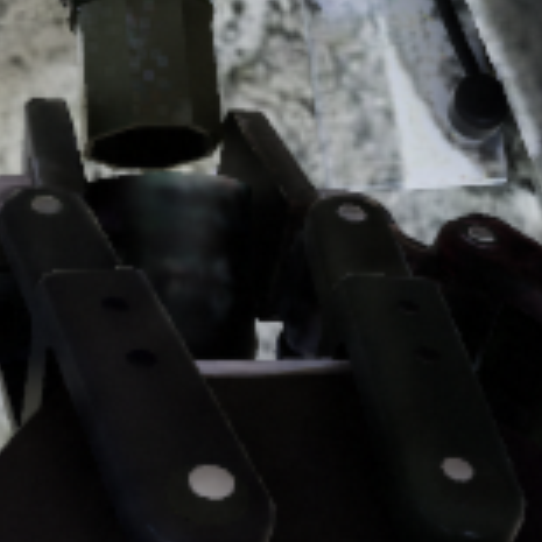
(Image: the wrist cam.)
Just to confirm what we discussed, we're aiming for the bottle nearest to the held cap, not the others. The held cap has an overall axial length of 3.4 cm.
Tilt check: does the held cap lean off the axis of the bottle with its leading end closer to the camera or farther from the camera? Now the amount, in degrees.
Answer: closer, 3°

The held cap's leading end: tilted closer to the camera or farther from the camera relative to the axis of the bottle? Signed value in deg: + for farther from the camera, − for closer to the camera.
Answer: -3

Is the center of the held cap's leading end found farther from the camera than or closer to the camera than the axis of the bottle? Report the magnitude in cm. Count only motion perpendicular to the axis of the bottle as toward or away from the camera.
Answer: closer, 0.76 cm

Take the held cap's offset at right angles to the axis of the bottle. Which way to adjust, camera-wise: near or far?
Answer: Far.

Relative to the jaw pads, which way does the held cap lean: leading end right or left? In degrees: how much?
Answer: 0°
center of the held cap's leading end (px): (158,196)
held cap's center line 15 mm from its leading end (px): (161,287)
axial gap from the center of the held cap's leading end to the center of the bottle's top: 1.11 cm
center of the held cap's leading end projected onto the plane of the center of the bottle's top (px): (154,133)
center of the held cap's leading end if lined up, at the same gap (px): (156,209)
